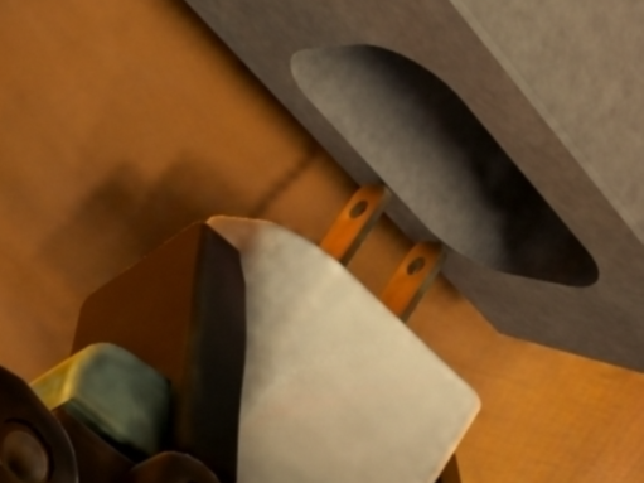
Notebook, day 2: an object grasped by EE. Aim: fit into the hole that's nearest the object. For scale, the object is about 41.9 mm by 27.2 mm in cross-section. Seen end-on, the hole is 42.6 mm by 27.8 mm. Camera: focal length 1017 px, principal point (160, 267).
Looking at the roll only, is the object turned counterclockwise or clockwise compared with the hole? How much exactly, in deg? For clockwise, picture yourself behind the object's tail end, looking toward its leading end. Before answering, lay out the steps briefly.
Across its leading end, its midline runs from (375, 183) to (438, 247)
Matched to the hole, that would run from (376, 183) to (437, 247)
So it's rolled about 1° counterclockwise
Answer: 1° counterclockwise
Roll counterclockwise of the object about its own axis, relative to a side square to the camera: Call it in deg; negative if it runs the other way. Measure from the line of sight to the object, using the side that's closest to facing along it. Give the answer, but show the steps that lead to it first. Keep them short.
Across its leading end, its midline runs from (375, 183) to (438, 247)
Square to the camera, that would run from (363, 188) to (453, 244)
So it's rolled about 34° clockwise
Answer: -34
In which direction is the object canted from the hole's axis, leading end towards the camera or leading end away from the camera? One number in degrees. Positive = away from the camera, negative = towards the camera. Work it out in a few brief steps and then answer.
Leading end at (407, 215)
30 mm back along its center line: (287, 397)
If it were straight, that would be at (279, 393)
The difference has a component of 0.8 px towards the camera
At about 0.98 px/mm, that's 0.8 / 0.98 = 0.8 mm
Its tail end leans asin(0.8 / 30) = 2° that way, so its leading end points away from the camera
Answer: +2
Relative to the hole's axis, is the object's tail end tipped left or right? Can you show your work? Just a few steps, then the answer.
Leading end at (407, 215)
30 mm back along its center line: (287, 397)
If it were straight, that would be at (279, 393)
The difference has a component of 9.1 px right
At about 7.74 px/mm, that's 9.1 / 7.74 = 1.2 mm
Its tail end leans asin(1.2 / 30) = 2° that way, so its leading end points left
Answer: Right
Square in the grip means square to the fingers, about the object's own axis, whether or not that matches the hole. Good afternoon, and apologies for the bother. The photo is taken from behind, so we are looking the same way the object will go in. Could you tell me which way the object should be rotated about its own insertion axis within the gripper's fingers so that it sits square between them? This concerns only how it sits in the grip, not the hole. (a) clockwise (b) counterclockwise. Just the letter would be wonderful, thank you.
a
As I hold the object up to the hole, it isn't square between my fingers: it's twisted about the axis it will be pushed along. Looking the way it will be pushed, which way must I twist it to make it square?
Clockwise
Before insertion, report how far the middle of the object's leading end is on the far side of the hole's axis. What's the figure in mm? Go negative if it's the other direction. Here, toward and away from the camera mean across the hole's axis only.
+18.7
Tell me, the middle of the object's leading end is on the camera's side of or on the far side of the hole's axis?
Far side
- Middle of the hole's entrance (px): (440, 171)
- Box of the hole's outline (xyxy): [291, 45, 598, 287]
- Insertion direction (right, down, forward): [0.60, -0.78, 0.16]
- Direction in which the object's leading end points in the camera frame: [0.57, -0.80, 0.19]
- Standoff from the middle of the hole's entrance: 0.2 mm
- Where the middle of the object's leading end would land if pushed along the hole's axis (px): (408, 214)
